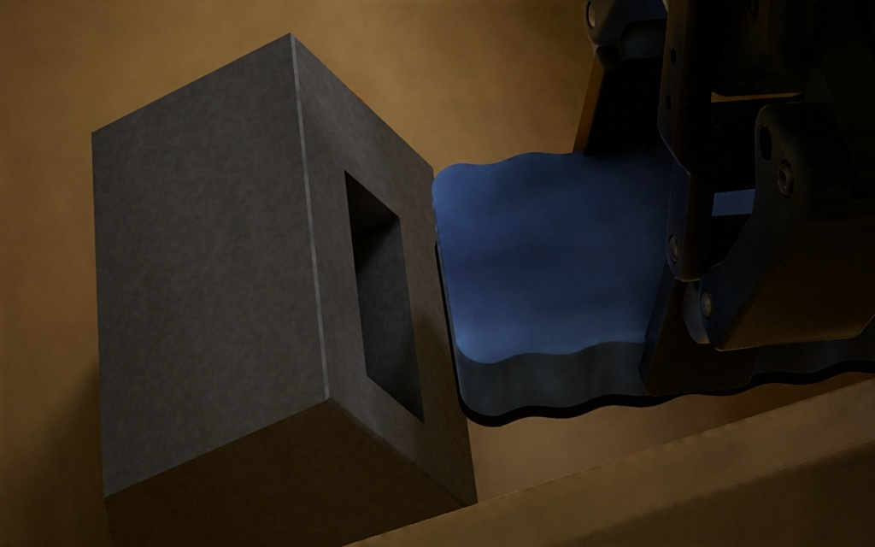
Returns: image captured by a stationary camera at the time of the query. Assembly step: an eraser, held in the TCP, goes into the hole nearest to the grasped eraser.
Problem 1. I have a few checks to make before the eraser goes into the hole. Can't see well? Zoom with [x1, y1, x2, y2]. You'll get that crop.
[210, 37, 720, 547]
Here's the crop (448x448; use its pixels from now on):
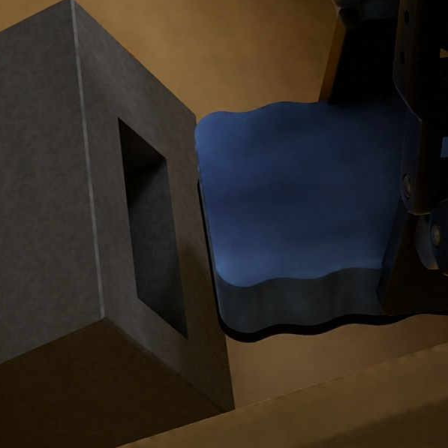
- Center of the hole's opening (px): (152, 225)
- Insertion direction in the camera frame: [-0.85, 0.38, 0.37]
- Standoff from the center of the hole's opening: 15 mm
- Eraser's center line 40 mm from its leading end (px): (377, 204)
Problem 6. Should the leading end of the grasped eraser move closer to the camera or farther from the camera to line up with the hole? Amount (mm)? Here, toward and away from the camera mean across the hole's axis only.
Farther, 8 mm
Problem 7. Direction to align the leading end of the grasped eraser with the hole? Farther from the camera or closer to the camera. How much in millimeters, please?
Farther, 8 mm
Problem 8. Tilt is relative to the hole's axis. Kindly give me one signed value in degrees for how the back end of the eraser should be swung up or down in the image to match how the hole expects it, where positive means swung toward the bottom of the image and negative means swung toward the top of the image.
-16°
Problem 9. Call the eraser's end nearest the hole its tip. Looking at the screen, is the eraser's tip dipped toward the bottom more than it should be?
No
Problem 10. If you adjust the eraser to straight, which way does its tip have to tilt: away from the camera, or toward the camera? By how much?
Away from the camera, 23 degrees
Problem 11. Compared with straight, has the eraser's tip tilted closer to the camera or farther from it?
Closer to the camera.
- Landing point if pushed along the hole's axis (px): (150, 253)
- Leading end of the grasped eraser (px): (204, 228)
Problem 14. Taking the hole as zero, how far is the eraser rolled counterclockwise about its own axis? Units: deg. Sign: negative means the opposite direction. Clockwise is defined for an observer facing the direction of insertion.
-1
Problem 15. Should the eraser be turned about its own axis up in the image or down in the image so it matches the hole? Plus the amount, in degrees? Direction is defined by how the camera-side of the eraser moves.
Down, 1°
